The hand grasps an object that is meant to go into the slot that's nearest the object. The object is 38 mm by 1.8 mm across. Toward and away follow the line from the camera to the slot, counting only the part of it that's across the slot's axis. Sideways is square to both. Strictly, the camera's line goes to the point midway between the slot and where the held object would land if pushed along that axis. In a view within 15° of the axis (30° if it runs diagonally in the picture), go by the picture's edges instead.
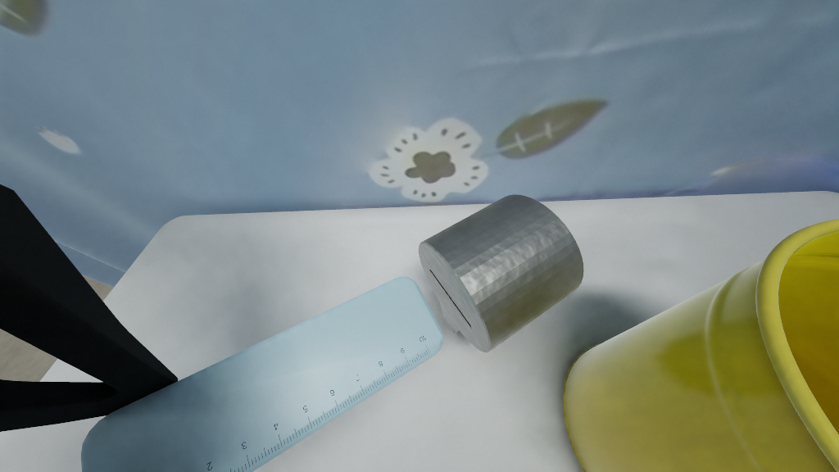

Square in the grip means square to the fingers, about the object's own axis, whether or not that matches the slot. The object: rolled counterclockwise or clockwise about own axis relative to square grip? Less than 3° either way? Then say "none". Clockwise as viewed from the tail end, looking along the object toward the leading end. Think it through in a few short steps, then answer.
Across its leading end, its midline runs from (414, 277) to (446, 337)
Square in the fingers, that would run from (413, 281) to (448, 334)
So it's rolled about 18° clockwise
Answer: Clockwise

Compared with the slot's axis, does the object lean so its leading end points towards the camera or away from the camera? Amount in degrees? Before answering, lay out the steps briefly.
If it were straight, the object would be seen about 82° from end-on
It's seen about 73° from end-on
Its tail end leans 82 - 73 = 9° towards the camera, so its leading end points away from the camera
Answer: 9° away

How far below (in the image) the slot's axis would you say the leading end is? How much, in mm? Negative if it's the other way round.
-0.8

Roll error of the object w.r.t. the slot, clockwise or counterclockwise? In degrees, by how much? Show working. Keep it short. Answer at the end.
Across its leading end, its midline runs from (414, 277) to (446, 337)
Matched to the slot, that would run from (413, 281) to (448, 335)
So it's rolled about 17° clockwise
Answer: 17° clockwise

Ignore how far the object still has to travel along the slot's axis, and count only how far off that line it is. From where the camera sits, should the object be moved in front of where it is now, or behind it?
behind

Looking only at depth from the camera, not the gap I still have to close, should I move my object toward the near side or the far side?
Toward the far side.

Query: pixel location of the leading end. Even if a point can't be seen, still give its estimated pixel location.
(429, 306)

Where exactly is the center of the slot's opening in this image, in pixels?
(449, 296)

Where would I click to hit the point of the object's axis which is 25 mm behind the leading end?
(380, 333)

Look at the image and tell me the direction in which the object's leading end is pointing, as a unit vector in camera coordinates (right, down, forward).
[0.86, -0.36, 0.37]

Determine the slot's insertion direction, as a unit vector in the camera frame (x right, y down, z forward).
[0.86, -0.46, 0.24]

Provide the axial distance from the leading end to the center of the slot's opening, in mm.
13.0

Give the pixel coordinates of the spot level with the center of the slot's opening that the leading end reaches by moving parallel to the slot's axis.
(452, 292)

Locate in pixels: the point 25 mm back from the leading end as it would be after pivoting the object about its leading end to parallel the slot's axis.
(381, 336)
